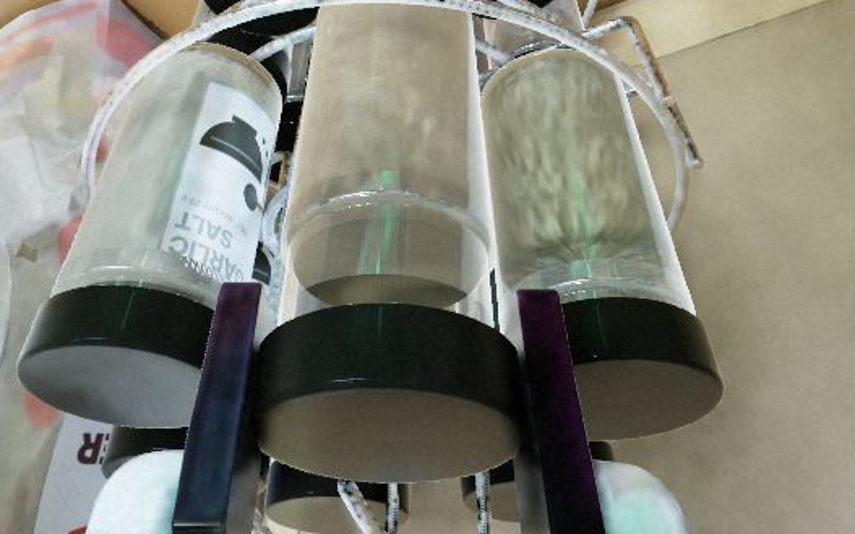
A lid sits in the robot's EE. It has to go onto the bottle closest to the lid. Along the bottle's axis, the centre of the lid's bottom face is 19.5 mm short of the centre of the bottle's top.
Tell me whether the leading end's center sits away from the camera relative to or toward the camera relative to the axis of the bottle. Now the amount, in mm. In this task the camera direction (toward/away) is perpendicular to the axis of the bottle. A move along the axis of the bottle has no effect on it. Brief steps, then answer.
Leading end at (388,365), bottle at (387,272)
Gap along the axis ≈ 19.5 mm
Pushed straight on, it lands at (390,266)
Its miss has a component of 6.1 px toward the camera
Scale that way ≈ 2.73 px/mm
Offset = 6.1 / 2.73 = 2.2 mm
So: 2.2 mm toward
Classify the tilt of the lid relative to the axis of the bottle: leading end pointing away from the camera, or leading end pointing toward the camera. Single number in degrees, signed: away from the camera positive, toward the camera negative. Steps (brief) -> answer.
Leading end at (388,365)
10 mm back along its center line: (386,426)
If it were straight, that would be at (386,426)
The difference has a component of 0.2 px away from the camera
At about 2.28 px/mm, that's 0.2 / 2.28 = 0.1 mm
Its tail end leans asin(0.1 / 10) = 1° that way, so its leading end points toward the camera
So: -1
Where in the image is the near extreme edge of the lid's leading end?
(390,301)
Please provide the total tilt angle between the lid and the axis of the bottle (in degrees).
0
